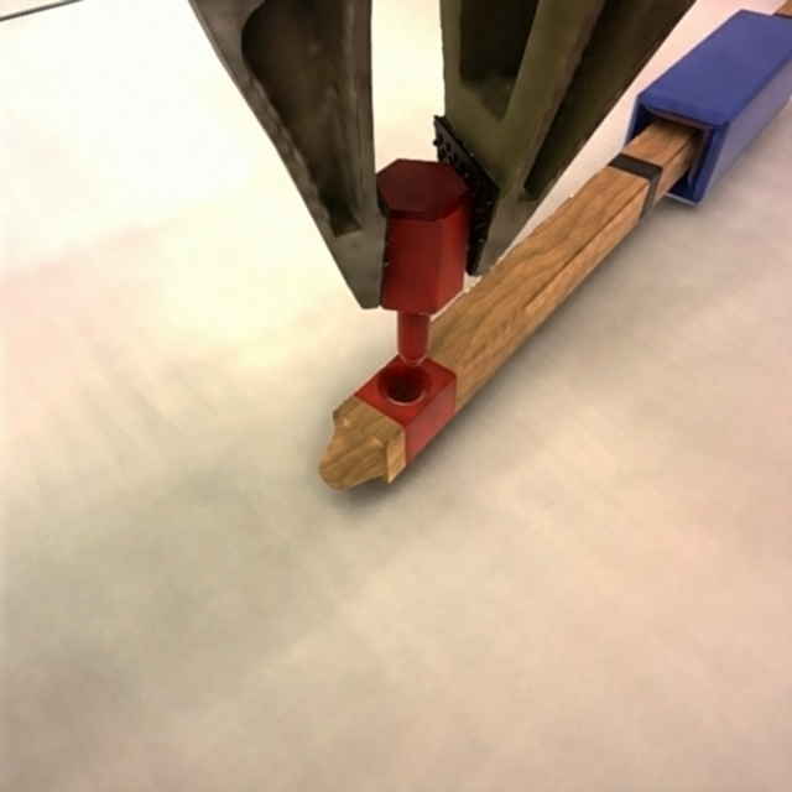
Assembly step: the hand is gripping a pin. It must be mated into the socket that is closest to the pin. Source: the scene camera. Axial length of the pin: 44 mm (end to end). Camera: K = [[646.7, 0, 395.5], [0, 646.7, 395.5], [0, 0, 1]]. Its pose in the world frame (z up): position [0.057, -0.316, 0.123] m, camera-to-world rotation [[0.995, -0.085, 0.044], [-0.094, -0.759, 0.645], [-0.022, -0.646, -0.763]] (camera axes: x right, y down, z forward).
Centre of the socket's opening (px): [404, 383]
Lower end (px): [412, 362]
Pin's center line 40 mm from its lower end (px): [416, 205]
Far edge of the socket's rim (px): [404, 365]
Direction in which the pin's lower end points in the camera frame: [0.00, 0.63, 0.77]
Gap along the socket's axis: 10 mm
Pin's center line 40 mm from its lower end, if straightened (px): [412, 203]
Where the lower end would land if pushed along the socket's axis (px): [412, 392]
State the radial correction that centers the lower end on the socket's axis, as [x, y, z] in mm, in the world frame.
[-1.6, 2.8, 0.0]
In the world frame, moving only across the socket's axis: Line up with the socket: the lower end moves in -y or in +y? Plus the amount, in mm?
+y, 3 mm
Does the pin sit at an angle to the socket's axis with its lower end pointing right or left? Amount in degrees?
Left, 1 deg
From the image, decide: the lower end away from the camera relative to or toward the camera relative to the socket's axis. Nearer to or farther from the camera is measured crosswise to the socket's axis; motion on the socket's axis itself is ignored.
Toward
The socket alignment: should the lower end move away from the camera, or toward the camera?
Away
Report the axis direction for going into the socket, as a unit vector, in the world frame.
[0.00, 0.00, -1.00]
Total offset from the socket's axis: 3 mm
